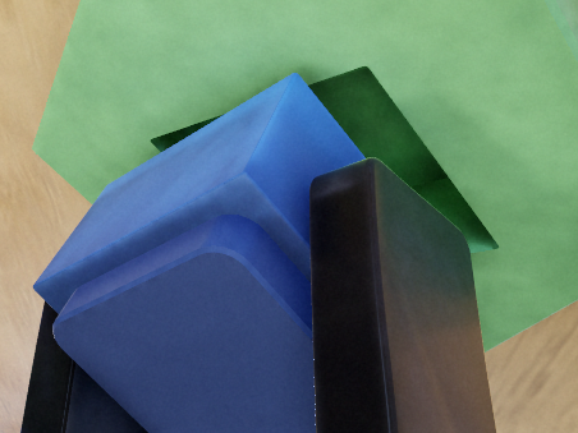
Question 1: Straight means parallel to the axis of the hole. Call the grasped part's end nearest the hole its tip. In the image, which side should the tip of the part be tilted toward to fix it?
Left
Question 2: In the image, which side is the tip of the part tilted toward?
Right
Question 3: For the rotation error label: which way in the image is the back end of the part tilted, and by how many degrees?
Left, 3°
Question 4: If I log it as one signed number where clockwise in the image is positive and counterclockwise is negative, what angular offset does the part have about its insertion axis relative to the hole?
-7°
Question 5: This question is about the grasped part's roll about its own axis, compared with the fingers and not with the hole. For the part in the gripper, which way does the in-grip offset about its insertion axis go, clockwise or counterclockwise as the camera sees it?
counterclockwise
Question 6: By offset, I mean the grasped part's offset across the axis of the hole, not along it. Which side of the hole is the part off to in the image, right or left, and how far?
Left, 4.2 mm
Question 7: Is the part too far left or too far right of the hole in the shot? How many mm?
Left, 4.2 mm
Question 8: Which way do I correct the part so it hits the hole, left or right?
right
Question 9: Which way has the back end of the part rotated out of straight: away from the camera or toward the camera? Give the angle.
Toward the camera, 13°
